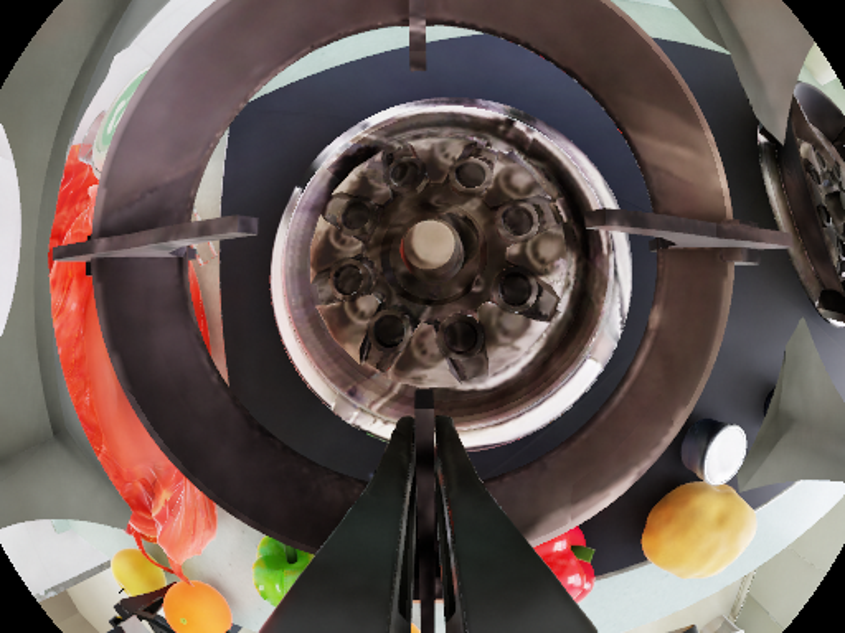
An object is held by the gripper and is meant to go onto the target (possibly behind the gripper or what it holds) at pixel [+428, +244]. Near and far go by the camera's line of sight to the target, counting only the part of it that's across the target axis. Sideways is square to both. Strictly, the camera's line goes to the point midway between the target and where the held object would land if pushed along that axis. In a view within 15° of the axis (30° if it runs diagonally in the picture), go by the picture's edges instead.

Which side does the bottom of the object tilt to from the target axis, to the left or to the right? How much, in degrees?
4° left
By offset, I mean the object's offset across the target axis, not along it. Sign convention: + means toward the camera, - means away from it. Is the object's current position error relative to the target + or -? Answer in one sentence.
The error is +.
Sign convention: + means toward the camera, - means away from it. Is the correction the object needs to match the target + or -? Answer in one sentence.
The correction is -.
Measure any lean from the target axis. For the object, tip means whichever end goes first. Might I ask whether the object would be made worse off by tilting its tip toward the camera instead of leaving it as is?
No
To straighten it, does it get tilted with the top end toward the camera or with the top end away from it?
Top away
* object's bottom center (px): [421, 238]
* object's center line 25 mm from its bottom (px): [421, 226]
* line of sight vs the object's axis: 8°
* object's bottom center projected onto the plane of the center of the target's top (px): [434, 261]
